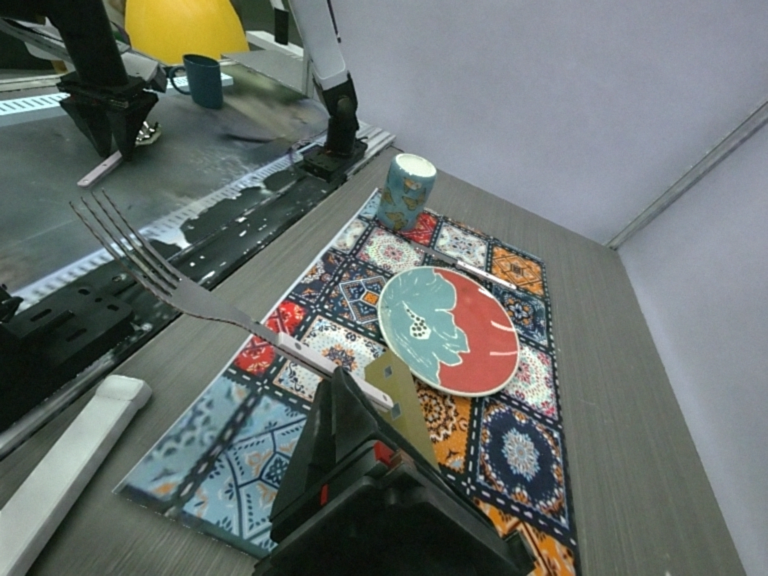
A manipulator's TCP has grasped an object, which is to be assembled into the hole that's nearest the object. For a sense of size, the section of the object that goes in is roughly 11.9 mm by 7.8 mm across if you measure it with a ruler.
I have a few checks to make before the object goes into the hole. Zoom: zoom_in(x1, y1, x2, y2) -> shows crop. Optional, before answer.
zoom_in(340, 360, 440, 460)
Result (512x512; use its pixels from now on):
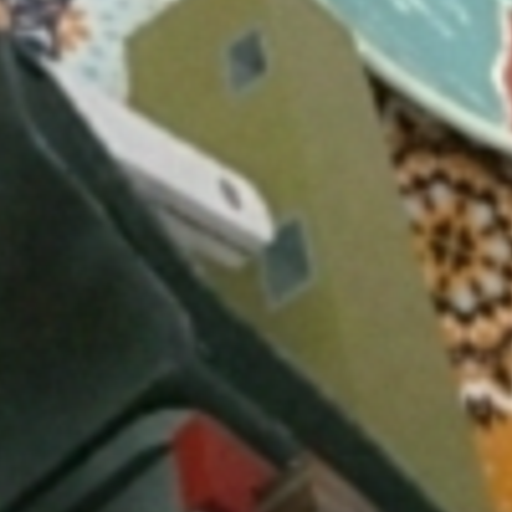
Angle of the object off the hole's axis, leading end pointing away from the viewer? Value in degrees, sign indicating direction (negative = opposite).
+8
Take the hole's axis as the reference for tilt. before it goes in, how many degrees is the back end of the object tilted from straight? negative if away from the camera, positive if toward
+8°
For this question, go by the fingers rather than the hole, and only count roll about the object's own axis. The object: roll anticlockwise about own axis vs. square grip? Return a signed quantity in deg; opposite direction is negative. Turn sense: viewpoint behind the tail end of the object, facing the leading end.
-4
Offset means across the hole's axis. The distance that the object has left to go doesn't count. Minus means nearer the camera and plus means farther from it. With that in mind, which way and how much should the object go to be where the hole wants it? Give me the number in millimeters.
+6 mm
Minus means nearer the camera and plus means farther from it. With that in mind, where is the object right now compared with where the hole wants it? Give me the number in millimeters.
-6 mm
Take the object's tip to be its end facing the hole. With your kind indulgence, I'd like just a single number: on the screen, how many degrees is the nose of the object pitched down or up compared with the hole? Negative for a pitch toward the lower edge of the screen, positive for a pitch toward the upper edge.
+5°
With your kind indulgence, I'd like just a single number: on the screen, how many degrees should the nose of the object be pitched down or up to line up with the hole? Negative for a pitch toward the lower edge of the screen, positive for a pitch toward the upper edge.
-5°
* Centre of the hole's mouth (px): [285, 258]
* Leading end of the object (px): [253, 232]
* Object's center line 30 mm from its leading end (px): [136, 164]
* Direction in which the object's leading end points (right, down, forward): [0.59, 0.57, 0.57]
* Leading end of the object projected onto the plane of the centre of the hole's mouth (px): [305, 272]
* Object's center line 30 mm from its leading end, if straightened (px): [131, 138]
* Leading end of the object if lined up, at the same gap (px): [233, 218]
